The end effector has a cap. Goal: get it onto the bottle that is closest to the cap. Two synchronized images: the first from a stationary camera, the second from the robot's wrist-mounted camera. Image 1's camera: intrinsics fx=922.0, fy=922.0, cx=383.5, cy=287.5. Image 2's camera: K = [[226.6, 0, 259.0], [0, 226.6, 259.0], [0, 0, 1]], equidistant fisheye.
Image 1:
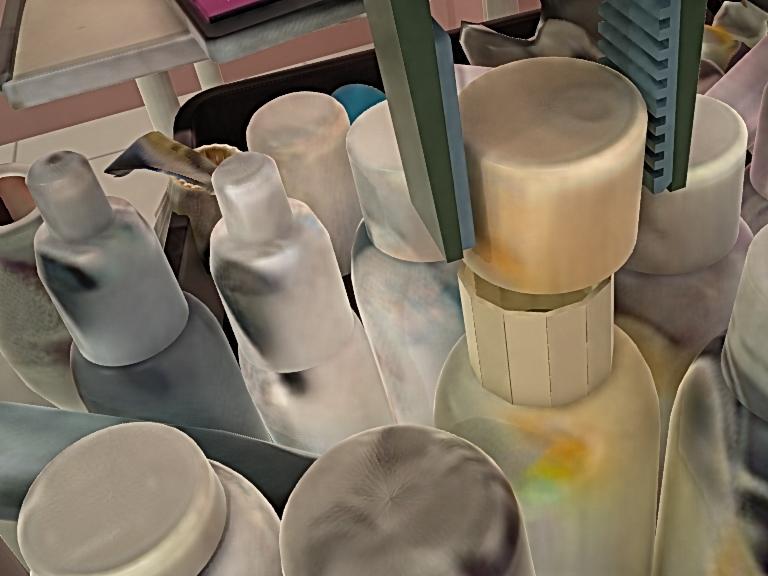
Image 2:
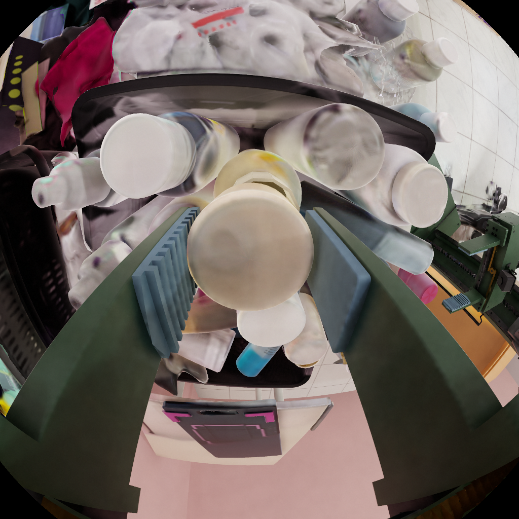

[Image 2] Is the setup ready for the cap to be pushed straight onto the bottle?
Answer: No. Tilt the cap's rear end 5° farther from the camera, pivoting on its leading end. Shift the cap 4.9 mm right and 4.1 mm closer to the camera. Then slide it straight on.
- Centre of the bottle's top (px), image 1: (534, 263)
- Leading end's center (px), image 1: (543, 230)
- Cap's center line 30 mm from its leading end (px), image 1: (543, 118)
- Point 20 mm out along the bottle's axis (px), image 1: (529, 189)
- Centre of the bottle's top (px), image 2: (261, 216)
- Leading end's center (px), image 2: (251, 229)
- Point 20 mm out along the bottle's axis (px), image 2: (264, 232)
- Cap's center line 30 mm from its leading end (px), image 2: (251, 256)
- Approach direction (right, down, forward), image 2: [-0.04, -0.46, 0.88]
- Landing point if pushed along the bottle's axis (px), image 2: (251, 226)
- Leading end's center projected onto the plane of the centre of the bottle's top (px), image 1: (544, 245)
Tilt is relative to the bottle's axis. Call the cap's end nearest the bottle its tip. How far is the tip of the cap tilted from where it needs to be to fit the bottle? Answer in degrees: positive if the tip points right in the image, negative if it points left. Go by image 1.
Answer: -2°
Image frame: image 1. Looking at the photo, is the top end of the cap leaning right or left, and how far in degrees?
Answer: Right, 2°
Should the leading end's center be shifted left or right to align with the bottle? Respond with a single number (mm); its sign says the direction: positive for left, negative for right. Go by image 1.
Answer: 2.4
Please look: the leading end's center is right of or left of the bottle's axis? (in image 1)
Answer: Right
